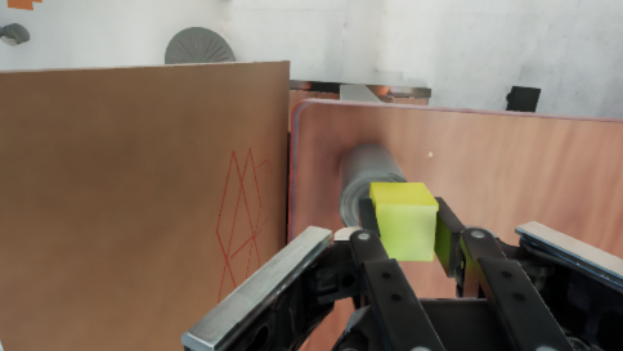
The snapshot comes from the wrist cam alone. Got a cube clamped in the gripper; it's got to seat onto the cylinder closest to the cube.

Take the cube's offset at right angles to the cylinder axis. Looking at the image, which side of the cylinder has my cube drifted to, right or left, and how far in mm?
Right, 9 mm
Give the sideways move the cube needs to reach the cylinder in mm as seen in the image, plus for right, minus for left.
-9 mm
